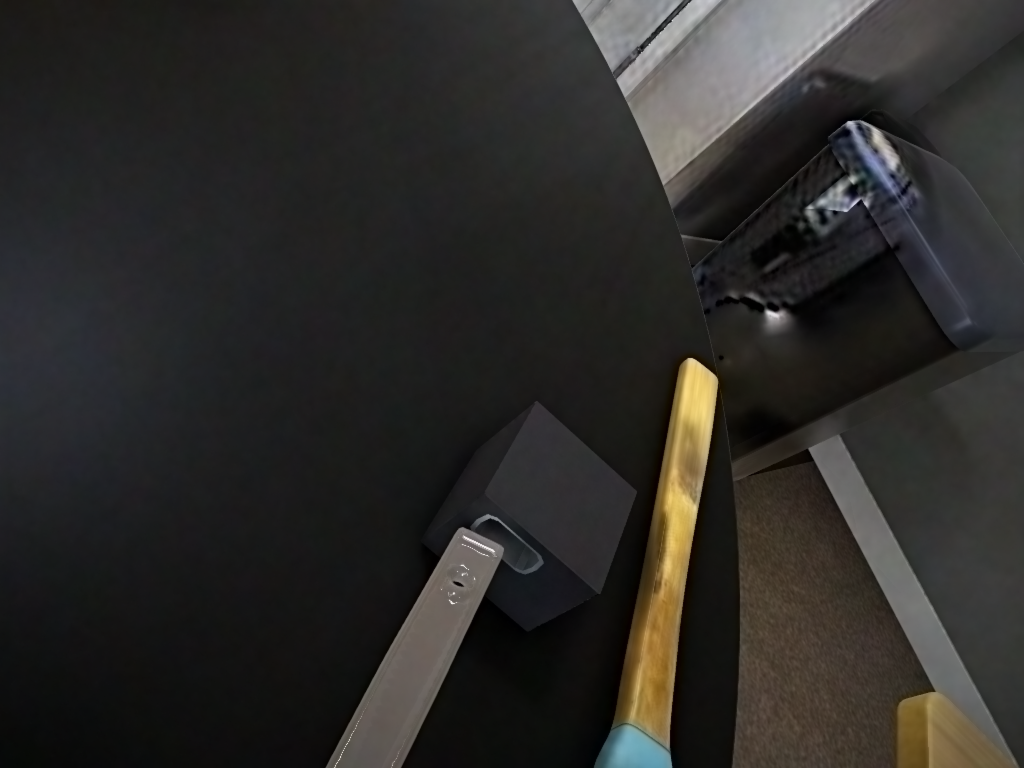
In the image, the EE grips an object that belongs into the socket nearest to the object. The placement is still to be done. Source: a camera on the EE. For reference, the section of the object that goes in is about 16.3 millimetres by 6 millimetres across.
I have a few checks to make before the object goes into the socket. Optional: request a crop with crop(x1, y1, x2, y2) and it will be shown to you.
crop(340, 490, 610, 760)
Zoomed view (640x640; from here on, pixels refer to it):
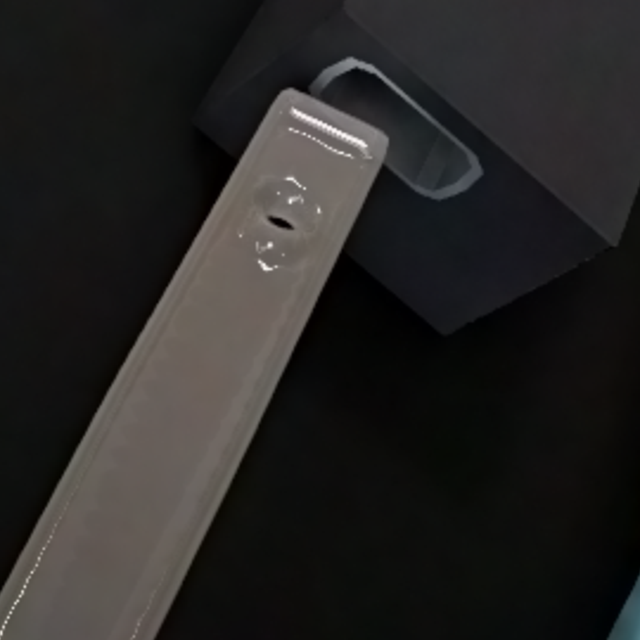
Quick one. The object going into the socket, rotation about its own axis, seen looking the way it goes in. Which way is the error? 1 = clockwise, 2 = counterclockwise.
2
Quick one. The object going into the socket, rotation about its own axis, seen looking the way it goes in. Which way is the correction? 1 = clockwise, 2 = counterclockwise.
1
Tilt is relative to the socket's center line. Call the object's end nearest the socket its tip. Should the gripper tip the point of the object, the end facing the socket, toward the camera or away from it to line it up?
Toward the camera
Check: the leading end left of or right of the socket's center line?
left
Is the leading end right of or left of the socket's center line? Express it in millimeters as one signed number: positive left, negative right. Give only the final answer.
+7.6
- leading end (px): (334, 119)
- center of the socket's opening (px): (395, 130)
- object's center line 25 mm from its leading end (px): (263, 250)
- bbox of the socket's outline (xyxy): [321, 68, 470, 189]
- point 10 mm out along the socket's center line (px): (367, 186)
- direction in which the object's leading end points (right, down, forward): [0.30, -0.46, 0.83]
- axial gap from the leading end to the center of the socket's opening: 3.1 mm
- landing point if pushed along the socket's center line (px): (343, 102)
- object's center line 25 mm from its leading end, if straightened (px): (255, 265)
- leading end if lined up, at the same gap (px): (386, 147)
